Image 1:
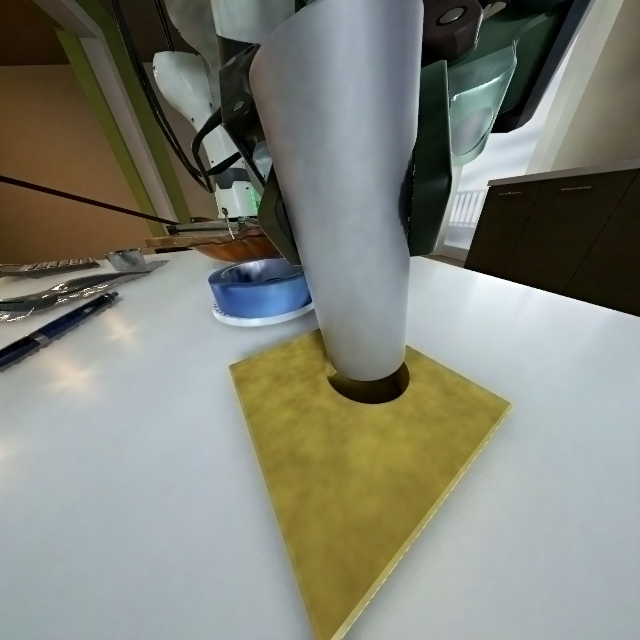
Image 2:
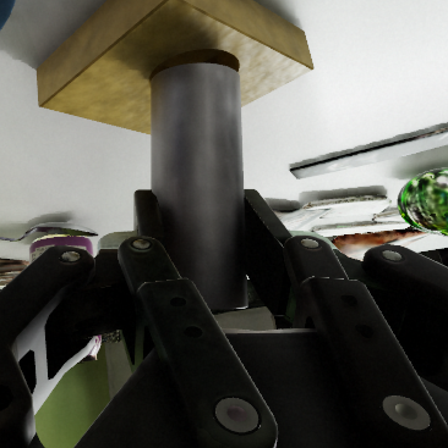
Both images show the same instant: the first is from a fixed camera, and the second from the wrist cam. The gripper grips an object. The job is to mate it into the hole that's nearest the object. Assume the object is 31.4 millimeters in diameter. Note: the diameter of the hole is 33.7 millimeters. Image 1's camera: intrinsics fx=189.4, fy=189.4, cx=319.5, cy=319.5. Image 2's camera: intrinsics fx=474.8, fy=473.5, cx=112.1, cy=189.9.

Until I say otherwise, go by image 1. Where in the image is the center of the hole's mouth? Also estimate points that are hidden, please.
(365, 367)

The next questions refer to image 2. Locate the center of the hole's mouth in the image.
(193, 75)

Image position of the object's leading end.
(194, 82)

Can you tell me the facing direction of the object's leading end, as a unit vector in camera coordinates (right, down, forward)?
[0.01, -0.98, 0.18]

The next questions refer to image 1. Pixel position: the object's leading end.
(364, 349)

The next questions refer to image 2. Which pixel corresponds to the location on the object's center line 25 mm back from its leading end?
(195, 149)

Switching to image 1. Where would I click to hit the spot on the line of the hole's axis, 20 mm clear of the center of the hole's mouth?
(368, 327)

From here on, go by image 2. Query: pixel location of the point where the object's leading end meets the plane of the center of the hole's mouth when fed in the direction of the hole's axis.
(192, 68)

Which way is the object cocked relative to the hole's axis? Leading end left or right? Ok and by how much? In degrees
8° right

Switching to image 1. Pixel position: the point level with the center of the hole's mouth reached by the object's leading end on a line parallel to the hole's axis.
(363, 359)

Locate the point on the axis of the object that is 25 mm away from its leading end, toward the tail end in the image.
(358, 298)

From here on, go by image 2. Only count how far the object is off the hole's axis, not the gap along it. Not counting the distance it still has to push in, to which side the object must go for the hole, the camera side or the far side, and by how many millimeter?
To the far side, 5.3 mm.

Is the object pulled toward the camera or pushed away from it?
pulled

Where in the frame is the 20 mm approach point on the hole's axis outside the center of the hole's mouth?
(202, 124)

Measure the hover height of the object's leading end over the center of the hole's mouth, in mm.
5.7

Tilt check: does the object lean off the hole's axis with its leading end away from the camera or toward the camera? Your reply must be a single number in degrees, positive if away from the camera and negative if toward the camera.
-6

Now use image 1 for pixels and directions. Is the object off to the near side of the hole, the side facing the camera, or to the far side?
far
